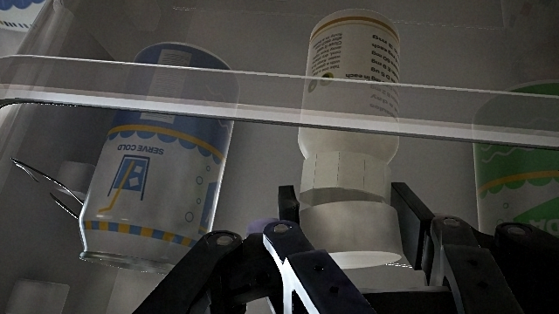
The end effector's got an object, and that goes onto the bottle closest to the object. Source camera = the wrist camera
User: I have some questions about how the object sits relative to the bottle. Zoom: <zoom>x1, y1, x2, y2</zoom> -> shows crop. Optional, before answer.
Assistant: <zoom>260, 130, 430, 300</zoom>
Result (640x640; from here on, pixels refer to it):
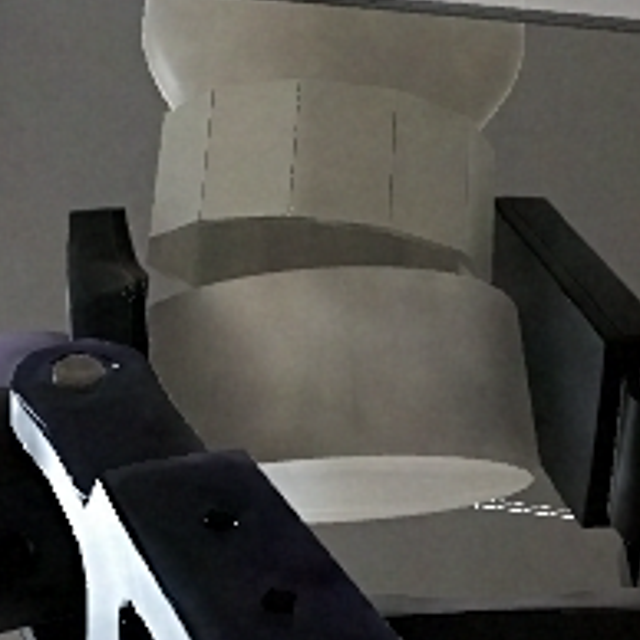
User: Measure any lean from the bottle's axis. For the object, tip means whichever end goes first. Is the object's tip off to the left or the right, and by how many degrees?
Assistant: The left, 10°
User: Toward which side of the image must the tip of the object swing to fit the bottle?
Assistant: Right
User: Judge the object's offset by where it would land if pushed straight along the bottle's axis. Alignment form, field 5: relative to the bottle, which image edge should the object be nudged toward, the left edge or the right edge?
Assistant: Left edge
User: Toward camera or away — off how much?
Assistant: 5.4 mm away from the camera.
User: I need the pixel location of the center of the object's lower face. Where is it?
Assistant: [314, 327]
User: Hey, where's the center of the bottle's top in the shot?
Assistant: [312, 273]
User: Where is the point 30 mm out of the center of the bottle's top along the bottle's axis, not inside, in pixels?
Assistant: [291, 551]
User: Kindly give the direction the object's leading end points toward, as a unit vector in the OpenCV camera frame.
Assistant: [-0.03, -0.90, 0.43]
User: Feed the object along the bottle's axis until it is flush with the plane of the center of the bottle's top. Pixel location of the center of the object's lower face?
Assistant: [317, 286]
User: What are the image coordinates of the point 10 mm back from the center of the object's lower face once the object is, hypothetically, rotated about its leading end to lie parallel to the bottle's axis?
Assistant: [307, 415]
